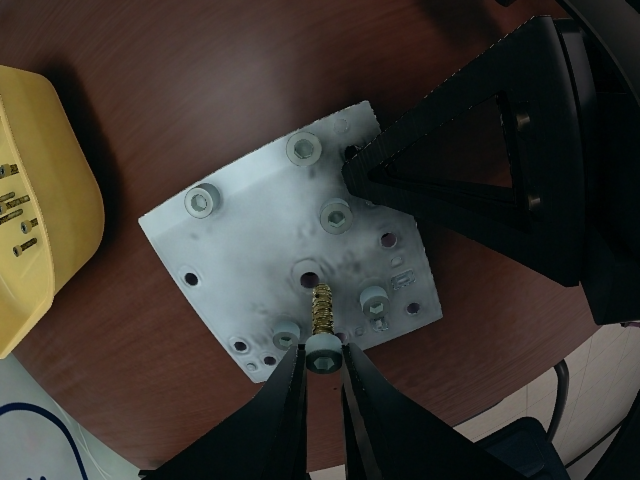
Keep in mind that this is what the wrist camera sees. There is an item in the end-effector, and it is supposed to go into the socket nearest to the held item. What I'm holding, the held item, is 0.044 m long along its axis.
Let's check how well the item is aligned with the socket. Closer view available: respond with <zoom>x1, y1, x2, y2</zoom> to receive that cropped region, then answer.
<zoom>270, 250, 370, 350</zoom>
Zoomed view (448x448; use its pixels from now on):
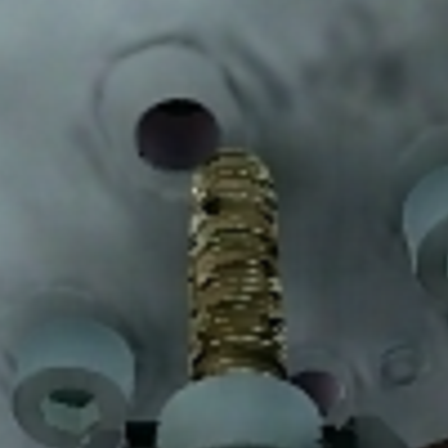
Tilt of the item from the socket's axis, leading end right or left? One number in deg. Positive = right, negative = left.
1
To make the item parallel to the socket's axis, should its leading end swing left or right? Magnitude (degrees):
1° left
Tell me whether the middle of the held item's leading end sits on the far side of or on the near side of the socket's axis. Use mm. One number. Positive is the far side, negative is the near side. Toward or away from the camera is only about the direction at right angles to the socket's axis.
3.3
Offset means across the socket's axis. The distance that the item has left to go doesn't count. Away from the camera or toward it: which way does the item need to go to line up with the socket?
toward
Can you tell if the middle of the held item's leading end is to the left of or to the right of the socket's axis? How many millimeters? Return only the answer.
5.4 mm right
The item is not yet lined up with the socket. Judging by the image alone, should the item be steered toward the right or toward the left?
Toward the left
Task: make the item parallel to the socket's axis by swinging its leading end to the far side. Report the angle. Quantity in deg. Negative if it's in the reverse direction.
2
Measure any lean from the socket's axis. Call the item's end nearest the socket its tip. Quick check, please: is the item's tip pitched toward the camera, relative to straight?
Yes
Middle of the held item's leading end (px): [234, 173]
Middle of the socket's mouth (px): [178, 137]
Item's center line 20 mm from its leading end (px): [237, 301]
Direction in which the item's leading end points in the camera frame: [-0.01, -0.40, 0.92]
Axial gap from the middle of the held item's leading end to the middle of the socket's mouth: 1.6 mm
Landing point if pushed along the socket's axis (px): [233, 165]
